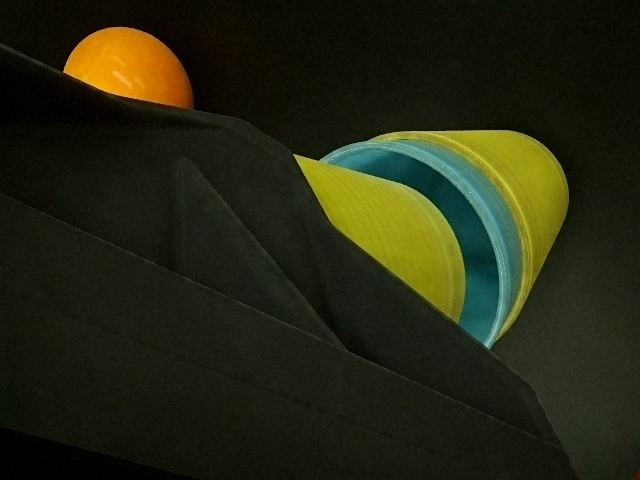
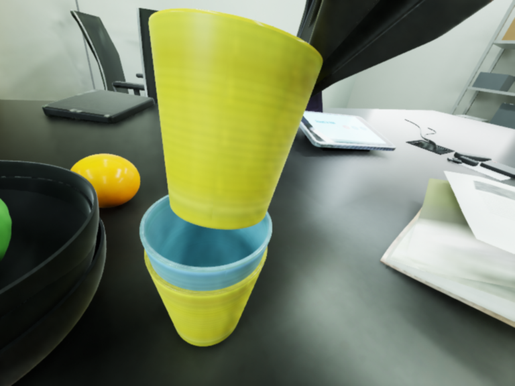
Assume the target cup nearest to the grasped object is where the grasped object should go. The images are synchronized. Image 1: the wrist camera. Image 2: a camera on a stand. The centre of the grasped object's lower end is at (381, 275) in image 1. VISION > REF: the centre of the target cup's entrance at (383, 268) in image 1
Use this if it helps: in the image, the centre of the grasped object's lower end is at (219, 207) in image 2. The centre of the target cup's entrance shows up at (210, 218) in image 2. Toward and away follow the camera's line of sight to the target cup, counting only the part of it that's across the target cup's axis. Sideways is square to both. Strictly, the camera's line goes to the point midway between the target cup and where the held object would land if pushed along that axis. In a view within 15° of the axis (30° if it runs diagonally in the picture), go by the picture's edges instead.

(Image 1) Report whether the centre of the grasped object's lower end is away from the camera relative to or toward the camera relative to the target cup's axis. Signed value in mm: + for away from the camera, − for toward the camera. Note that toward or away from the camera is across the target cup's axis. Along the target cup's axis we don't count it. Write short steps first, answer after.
Image 1: leading end at (381, 275), target cup at (383, 268)
Image 2: leading end at (219, 207), target cup at (210, 218)
Let g be the gap along the axis, d the offset away from image 1's camera, and s the offset downward in image 1
s ≈ 1.3 mm
In image 1 it looks 1.5 mm out along the axis: 0.6 g + 0.8 d = 1.5
In image 2 it looks 5.2 mm across the axis (right is positive): -1.0 d - 0.07 s = 5.2
Solving: g = 9.6 mm, d = -5.3 mm
Final answer: -5.3
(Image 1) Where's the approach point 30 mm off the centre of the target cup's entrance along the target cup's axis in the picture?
(326, 304)
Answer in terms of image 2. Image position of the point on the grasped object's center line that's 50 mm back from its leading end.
(231, 120)
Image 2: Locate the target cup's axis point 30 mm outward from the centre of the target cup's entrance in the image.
(211, 175)
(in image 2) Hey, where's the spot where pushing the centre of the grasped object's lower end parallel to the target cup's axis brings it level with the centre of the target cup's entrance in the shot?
(218, 220)
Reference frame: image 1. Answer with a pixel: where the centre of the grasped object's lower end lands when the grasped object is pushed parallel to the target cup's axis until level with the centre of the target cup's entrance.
(397, 264)
